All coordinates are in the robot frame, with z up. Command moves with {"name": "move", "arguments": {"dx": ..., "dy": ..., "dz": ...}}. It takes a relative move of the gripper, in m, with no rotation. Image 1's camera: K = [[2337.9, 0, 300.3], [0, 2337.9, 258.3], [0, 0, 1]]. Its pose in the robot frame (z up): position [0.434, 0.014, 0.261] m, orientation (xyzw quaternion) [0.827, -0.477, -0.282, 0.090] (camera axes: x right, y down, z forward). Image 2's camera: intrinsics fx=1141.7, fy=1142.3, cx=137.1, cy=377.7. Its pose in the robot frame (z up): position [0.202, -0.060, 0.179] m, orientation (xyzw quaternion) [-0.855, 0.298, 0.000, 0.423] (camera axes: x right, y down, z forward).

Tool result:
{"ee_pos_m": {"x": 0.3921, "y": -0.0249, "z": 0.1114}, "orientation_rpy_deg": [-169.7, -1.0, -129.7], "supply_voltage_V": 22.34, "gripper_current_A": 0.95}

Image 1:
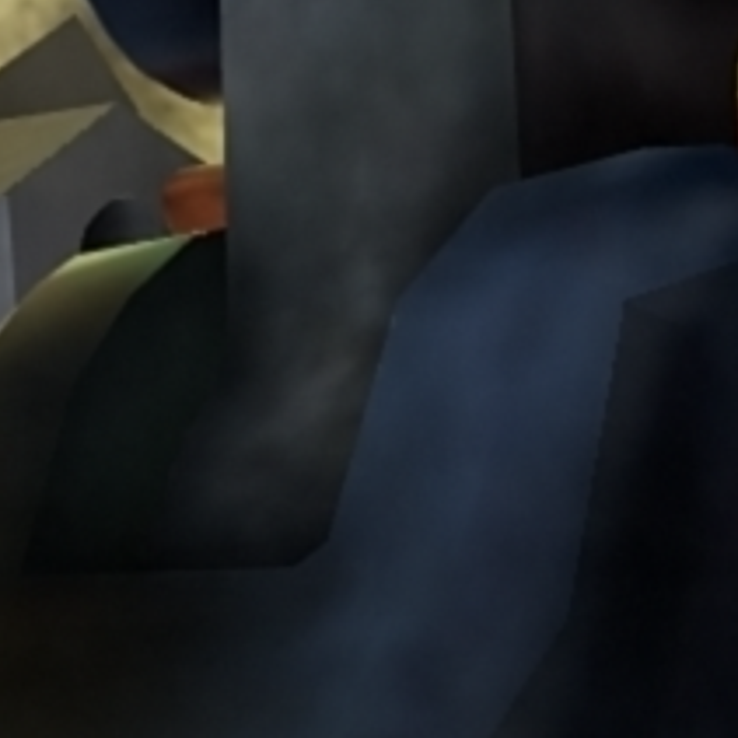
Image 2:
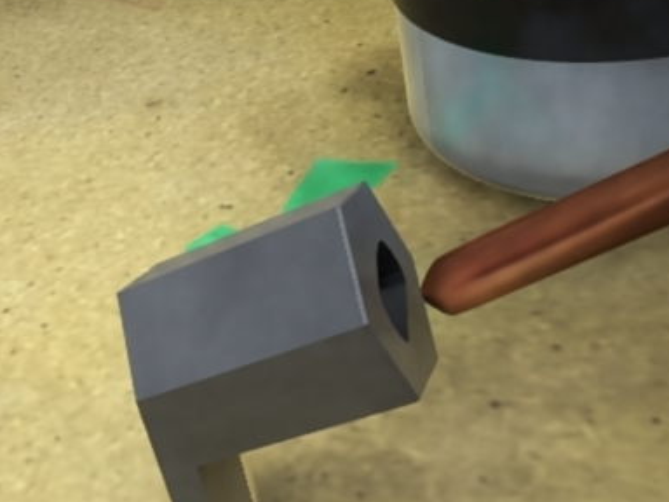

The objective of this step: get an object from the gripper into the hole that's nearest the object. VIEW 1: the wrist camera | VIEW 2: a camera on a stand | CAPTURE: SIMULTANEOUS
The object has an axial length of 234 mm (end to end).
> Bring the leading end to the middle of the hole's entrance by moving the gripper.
{"name": "move", "arguments": {"dx": -0.0055, "dy": 0.0004, "dz": 0.0050}}

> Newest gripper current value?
0.95 A
